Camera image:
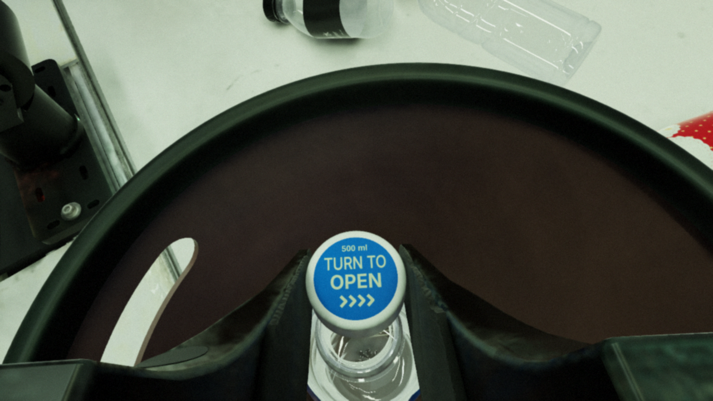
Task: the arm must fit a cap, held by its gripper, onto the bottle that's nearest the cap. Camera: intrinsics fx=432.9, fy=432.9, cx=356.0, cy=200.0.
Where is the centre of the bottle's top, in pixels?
(356, 325)
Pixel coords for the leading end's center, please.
(357, 288)
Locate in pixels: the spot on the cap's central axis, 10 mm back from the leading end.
(356, 281)
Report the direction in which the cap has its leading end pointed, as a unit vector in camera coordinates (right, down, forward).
[0.04, 0.42, 0.91]
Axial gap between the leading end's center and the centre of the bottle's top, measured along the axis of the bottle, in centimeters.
Can't tell exactly when looking along the axis: about 0.00 to 0.50 cm. A side view would help.
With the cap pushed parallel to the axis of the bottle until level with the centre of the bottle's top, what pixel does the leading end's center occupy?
(357, 289)
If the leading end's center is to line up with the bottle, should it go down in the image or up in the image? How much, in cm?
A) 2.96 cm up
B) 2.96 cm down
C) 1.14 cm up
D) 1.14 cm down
D
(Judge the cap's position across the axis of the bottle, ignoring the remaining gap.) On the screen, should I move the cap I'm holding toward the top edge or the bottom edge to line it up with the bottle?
bottom
